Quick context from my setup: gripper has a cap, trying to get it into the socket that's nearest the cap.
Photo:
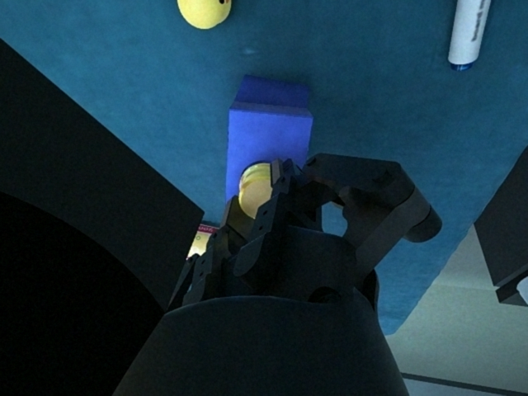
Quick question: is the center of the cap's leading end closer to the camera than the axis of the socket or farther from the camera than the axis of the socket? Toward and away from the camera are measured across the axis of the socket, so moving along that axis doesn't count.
Closer
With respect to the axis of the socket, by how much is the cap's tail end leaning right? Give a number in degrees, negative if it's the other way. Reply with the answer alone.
-1
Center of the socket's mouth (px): (263, 182)
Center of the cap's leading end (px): (263, 185)
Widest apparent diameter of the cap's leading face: 48 px
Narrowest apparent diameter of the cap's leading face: 43 px
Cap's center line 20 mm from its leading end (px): (263, 198)
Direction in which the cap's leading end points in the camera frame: [0.01, -0.45, 0.89]
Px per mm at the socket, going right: 1.4
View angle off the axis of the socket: 23 degrees
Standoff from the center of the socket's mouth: 0.014 m
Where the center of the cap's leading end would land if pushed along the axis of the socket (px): (263, 177)
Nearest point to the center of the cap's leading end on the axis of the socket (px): (263, 190)
